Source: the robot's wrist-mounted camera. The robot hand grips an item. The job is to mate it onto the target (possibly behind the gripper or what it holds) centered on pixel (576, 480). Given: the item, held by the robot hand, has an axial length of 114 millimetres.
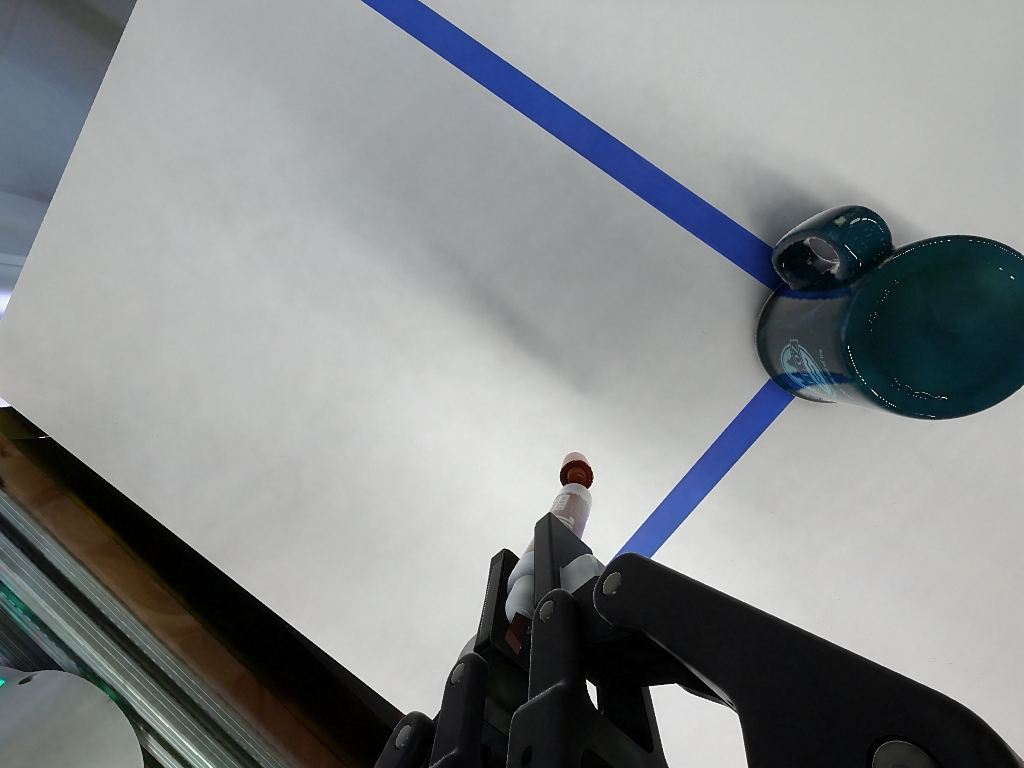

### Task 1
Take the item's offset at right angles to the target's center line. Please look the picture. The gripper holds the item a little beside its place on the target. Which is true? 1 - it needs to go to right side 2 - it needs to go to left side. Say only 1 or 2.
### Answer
1

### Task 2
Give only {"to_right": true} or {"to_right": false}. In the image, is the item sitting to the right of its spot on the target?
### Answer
{"to_right": false}

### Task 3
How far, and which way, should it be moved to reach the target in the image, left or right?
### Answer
2 mm right

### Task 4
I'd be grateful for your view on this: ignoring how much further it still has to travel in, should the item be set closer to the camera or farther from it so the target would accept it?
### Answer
closer

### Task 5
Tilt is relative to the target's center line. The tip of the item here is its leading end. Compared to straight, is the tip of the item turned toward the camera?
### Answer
No

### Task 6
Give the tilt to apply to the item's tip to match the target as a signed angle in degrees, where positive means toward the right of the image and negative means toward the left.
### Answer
-9°
